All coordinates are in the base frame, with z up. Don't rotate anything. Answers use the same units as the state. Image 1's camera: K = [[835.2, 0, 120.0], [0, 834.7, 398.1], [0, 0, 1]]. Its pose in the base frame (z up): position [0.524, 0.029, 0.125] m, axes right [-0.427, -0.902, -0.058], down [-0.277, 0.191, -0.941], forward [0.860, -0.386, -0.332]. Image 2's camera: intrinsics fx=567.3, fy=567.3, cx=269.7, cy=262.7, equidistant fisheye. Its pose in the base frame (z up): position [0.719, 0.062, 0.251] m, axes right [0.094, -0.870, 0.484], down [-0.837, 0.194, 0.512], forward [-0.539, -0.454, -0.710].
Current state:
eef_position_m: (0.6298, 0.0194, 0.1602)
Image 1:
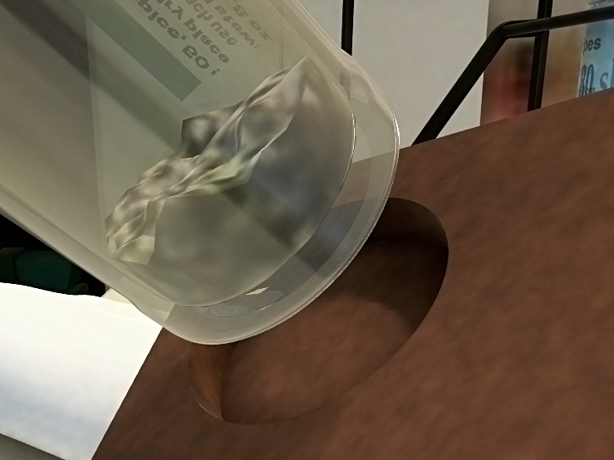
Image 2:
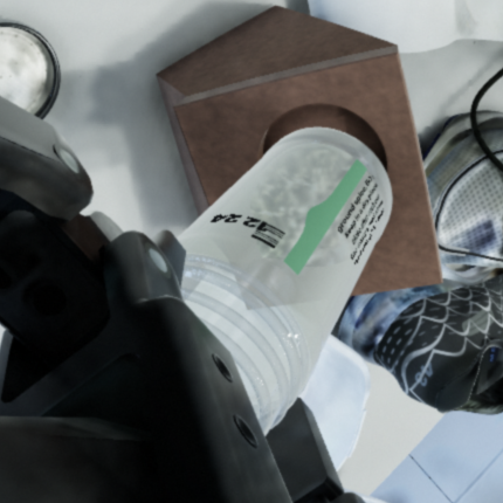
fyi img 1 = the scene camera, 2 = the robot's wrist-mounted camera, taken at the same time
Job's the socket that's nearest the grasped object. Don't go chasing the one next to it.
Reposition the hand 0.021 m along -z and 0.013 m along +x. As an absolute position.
(0.6428, 0.0194, 0.1392)
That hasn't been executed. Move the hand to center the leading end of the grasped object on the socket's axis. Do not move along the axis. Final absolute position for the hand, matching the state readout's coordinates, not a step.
(0.6309, 0.0225, 0.1575)
